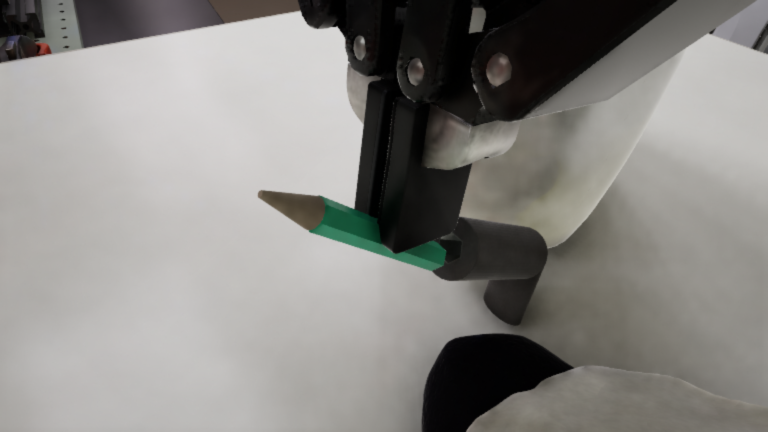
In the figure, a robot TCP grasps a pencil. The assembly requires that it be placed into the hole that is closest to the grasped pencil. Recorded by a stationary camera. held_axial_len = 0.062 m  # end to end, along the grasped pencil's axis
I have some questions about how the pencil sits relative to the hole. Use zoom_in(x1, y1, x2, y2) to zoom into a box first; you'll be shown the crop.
zoom_in(380, 210, 480, 310)
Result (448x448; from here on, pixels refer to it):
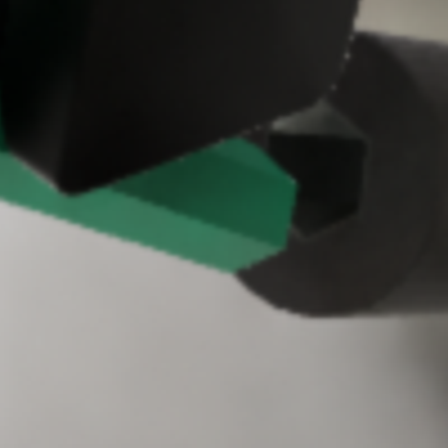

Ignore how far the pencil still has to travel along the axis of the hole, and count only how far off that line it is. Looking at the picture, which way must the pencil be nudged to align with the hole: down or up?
Up

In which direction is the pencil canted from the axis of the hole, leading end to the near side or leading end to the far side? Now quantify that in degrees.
1° to the far side

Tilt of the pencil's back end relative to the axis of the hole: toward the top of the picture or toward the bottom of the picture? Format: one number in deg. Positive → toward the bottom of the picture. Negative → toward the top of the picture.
-10

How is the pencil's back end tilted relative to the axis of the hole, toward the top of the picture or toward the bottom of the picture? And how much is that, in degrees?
10° up

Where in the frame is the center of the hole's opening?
[313, 170]

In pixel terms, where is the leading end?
[248, 211]

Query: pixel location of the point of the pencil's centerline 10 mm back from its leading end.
[157, 178]

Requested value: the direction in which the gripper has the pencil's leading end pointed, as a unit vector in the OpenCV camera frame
[0.63, 0.26, 0.73]

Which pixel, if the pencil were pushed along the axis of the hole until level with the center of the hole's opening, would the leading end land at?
[317, 213]
